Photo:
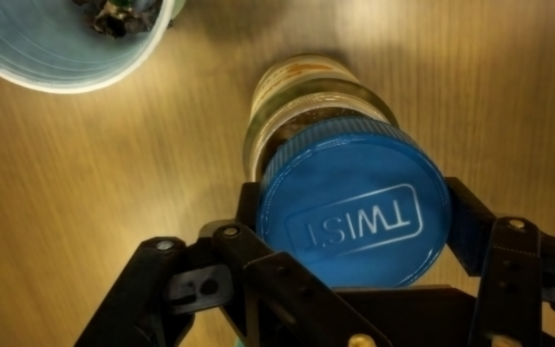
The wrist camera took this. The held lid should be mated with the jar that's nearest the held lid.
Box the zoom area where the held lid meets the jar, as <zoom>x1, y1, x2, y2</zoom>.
<zoom>170, 0, 480, 310</zoom>
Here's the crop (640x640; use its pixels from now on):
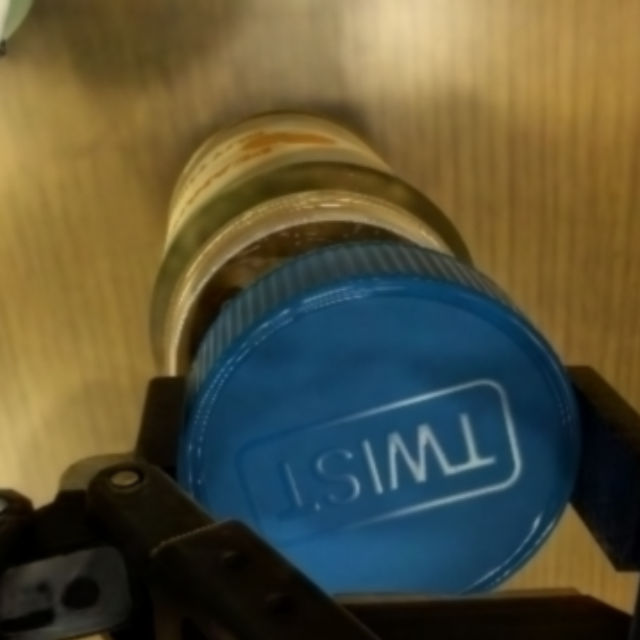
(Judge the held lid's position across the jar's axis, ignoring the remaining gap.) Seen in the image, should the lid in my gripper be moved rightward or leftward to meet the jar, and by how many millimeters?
Leftward, 3.8 mm
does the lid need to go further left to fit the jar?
yes
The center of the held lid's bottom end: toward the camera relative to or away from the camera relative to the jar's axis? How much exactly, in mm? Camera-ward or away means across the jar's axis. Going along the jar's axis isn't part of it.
Away, 10.0 mm
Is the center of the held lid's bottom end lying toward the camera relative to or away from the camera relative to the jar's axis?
Away
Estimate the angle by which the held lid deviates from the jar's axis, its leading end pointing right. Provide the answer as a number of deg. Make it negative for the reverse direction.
1
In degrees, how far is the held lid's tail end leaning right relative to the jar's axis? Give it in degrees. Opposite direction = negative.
-1
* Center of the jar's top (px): (327, 370)
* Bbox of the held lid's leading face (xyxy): [183, 241, 547, 569]
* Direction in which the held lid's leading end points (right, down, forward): [0.01, -0.38, 0.92]
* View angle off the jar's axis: 25 degrees
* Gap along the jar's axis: 5.6 mm
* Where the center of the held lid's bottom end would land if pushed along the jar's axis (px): (359, 406)
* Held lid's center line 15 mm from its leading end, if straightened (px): (377, 456)
